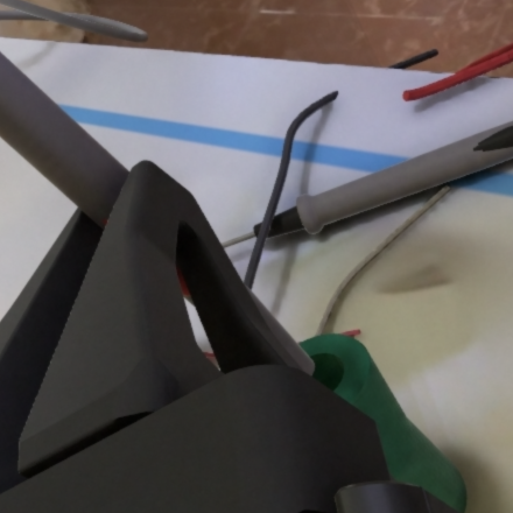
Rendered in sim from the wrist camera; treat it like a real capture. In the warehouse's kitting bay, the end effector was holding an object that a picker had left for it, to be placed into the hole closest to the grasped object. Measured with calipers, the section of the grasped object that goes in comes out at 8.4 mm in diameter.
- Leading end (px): (304, 371)
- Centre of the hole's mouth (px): (314, 377)
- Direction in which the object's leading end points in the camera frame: [0.63, 0.63, 0.45]
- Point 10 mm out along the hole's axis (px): (295, 347)
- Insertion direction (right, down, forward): [0.48, 0.77, 0.43]
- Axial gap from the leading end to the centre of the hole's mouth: 7 mm
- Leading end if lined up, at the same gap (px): (300, 355)
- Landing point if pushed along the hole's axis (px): (318, 394)
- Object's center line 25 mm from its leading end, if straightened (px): (251, 290)
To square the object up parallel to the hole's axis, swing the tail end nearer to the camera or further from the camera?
Further
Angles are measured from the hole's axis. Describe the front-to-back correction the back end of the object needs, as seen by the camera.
Leaning away from the camera
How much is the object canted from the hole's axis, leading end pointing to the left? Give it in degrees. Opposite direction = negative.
-12
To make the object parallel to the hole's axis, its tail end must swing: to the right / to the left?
Right
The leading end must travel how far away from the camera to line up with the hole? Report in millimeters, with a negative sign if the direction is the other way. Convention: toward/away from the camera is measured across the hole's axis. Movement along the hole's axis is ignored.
5
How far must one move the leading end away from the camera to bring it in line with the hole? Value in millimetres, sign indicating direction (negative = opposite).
5
